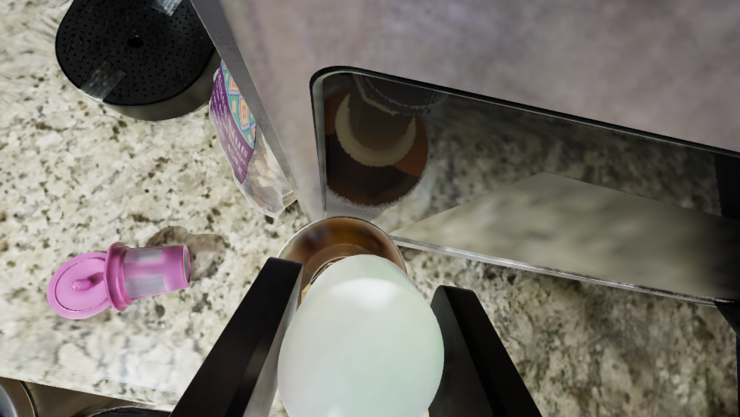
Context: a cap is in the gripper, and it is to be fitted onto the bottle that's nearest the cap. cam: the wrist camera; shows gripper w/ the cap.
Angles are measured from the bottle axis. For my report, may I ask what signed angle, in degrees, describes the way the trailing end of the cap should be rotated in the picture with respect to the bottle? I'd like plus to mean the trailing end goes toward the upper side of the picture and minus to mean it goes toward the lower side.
+7°

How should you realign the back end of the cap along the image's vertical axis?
Tilt it up

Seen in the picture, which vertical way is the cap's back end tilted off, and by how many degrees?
Down, 7°

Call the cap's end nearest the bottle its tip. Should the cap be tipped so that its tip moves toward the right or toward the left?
Its tip should move toward the left.

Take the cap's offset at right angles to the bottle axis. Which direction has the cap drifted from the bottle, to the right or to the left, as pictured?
It has drifted to the right.

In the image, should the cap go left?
Yes

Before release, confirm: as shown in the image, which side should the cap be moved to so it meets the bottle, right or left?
Left

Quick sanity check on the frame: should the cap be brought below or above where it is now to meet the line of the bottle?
Above

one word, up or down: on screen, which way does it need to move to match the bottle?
up
